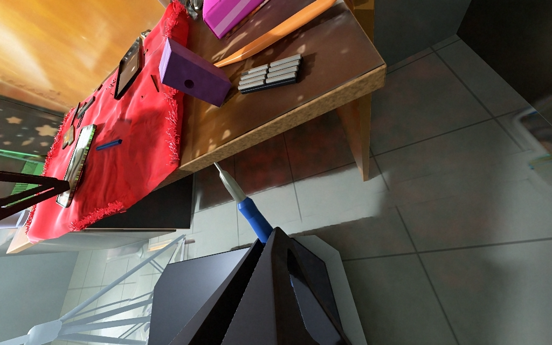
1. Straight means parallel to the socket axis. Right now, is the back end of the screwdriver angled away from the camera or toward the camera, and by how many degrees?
Away from the camera, 34 degrees
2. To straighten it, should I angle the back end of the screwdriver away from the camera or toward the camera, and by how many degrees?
Toward the camera, 34 degrees
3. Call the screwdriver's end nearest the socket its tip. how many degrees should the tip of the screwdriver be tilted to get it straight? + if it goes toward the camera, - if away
-34°
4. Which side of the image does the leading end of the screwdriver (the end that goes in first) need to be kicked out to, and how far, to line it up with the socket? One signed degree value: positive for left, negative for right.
-17°
